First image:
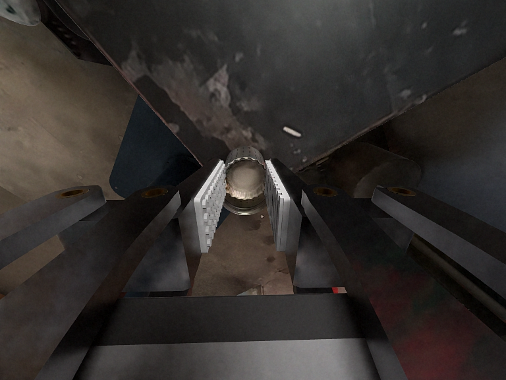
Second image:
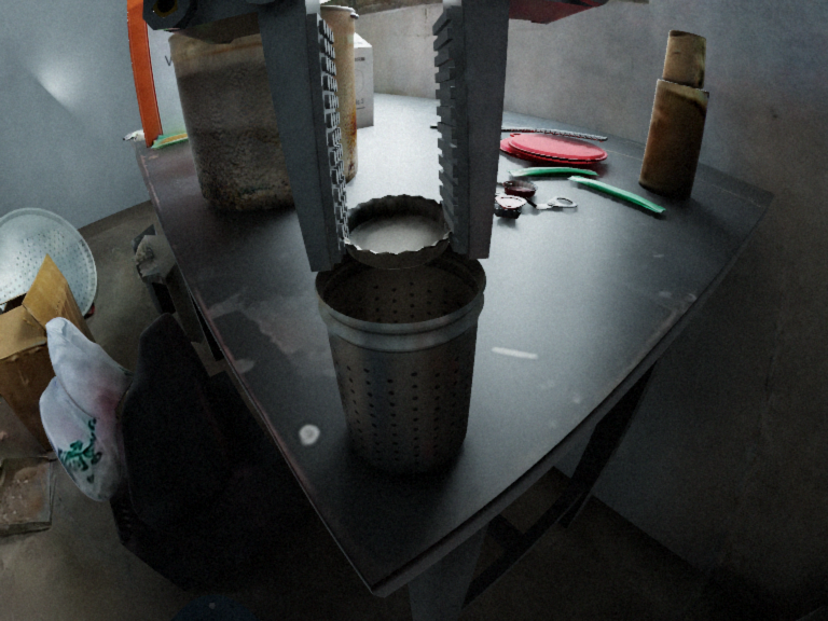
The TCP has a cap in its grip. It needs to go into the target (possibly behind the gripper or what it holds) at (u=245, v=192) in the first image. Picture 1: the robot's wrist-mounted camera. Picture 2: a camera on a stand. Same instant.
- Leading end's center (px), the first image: (245, 175)
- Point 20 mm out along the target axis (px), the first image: (245, 210)
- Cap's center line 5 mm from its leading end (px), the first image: (245, 179)
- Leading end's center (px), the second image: (397, 241)
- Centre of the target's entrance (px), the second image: (400, 273)
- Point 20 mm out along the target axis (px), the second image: (396, 186)
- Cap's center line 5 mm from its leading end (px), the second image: (396, 223)
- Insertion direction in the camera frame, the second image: [0.02, 0.81, 0.59]
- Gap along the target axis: 1.3 mm
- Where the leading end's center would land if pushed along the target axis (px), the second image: (397, 246)
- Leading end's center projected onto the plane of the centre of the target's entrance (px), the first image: (245, 174)
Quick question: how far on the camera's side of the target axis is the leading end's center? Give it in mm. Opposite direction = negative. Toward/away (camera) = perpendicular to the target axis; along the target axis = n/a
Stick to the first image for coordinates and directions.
+13.1
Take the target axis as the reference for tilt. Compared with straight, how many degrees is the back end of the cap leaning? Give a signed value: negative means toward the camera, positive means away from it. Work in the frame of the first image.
+5°
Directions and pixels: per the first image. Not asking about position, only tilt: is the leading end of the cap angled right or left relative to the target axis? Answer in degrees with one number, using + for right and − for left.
+1
